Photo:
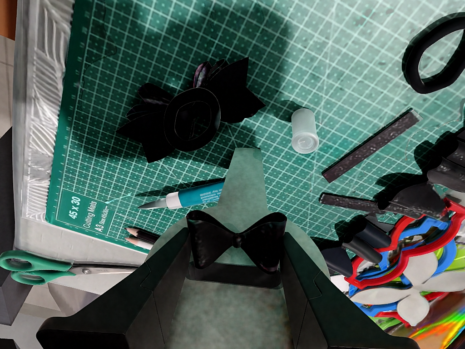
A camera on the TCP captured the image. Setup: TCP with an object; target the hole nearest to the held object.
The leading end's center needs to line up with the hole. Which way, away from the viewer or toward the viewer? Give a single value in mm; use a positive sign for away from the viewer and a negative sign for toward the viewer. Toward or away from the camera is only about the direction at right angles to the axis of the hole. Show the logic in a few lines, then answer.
Leading end at x=235, y=266, hole at x=235, y=274
Gap along the axis ≈ 1.3 mm
Pushed straight in, it lands at x=235, y=268
Its miss has a component of 6.5 px away from the viewer
Scale that way ≈ 1.68 px/mm
Offset = 6.5 / 1.68 = 3.9 mm
So: -3.9

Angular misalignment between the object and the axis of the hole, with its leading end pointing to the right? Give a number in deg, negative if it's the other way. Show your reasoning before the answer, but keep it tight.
Leading end at x=235, y=266
30 mm back along its center line: x=236, y=222
If it were straight, that would be at x=236, y=231
The difference has a component of 0.1 px to the right
At about 2.09 px/mm, that's 0.1 / 2.09 = 0.0 mm
Its tail end leans asin(0.0 / 30) = 0° that way
So: 0

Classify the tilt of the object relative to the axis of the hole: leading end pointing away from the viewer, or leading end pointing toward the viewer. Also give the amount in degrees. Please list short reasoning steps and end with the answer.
If it were straight, the object would be seen about 32° from end-on
It's seen about 44° from end-on
Its tail end leans 44 - 32 = 12° away from the viewer, so its leading end points toward the viewer
So: 12 degrees toward

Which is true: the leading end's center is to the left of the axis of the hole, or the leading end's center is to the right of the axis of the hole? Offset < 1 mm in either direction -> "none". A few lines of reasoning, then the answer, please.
Leading end at x=235, y=266, hole at x=235, y=274
Gap along the axis ≈ 1.3 mm
Pushed straight in, it lands at x=235, y=268
Its miss has a component of 0.2 px to the left
Scale that way ≈ 1.89 px/mm
Offset = 0.2 / 1.89 = 0.1 mm
So: none

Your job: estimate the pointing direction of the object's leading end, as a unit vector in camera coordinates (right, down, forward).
[-0.01, 0.86, 0.51]

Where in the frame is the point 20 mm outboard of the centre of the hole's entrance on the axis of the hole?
x=235, y=252
